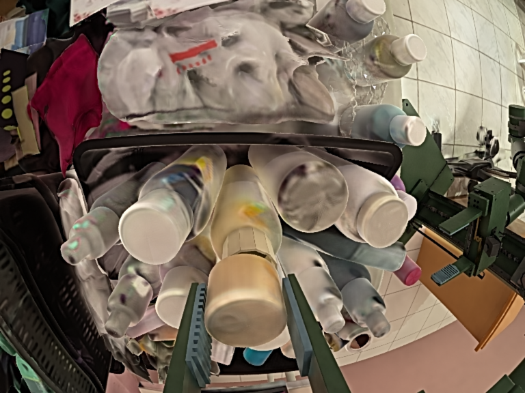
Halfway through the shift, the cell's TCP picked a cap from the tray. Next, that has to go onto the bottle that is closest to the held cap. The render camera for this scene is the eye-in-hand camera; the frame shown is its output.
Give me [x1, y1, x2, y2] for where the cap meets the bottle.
[180, 230, 300, 350]
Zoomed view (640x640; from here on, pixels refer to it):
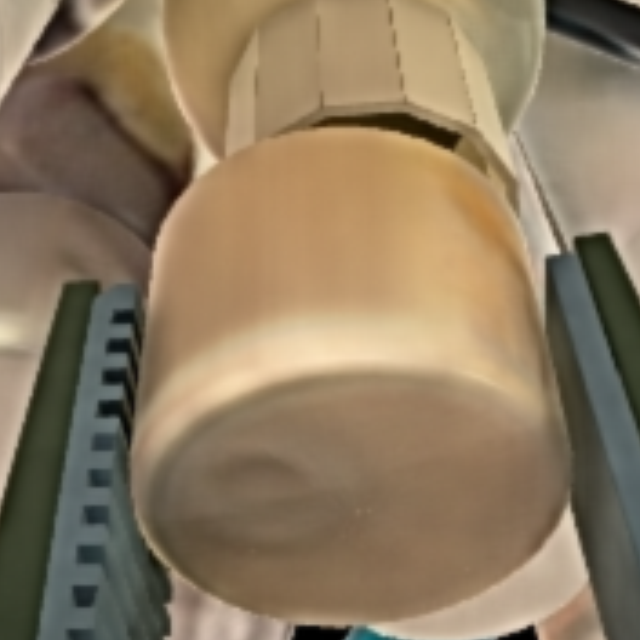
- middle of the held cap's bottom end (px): x=341, y=279
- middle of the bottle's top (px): x=372, y=227
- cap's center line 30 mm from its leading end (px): x=357, y=492
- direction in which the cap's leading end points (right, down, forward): [-0.11, -0.32, 0.94]
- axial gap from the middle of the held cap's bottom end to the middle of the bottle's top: 9.4 mm
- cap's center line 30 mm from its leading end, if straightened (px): x=357, y=490
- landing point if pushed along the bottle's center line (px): x=337, y=227
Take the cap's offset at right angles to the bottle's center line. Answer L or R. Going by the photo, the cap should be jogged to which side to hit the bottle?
R
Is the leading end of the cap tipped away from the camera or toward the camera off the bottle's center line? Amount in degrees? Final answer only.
0°
